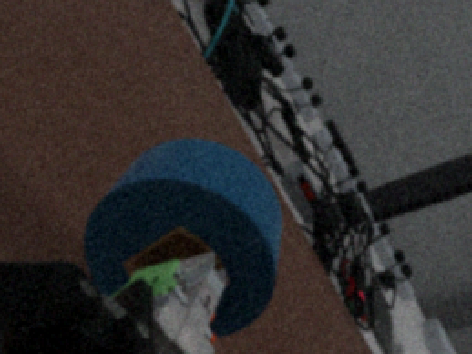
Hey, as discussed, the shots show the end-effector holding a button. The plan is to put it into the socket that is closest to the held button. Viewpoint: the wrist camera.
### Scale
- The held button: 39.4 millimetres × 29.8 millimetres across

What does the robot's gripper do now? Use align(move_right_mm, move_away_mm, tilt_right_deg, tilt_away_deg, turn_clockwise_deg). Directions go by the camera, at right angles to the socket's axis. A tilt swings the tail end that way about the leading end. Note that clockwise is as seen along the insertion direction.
align(-4.9, 12.8, 5, -6, -9)
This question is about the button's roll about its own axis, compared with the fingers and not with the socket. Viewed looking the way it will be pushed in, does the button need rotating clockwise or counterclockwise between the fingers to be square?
counterclockwise
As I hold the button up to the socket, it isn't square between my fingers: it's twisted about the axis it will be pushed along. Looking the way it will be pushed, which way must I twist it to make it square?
Counterclockwise
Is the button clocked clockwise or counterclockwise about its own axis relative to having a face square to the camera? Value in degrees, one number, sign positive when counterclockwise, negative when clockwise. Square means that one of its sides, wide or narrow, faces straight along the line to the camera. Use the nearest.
-36
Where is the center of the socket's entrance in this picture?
(175, 273)
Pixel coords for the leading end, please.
(188, 269)
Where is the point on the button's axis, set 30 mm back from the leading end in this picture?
(161, 318)
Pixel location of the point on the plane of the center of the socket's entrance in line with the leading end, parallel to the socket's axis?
(193, 257)
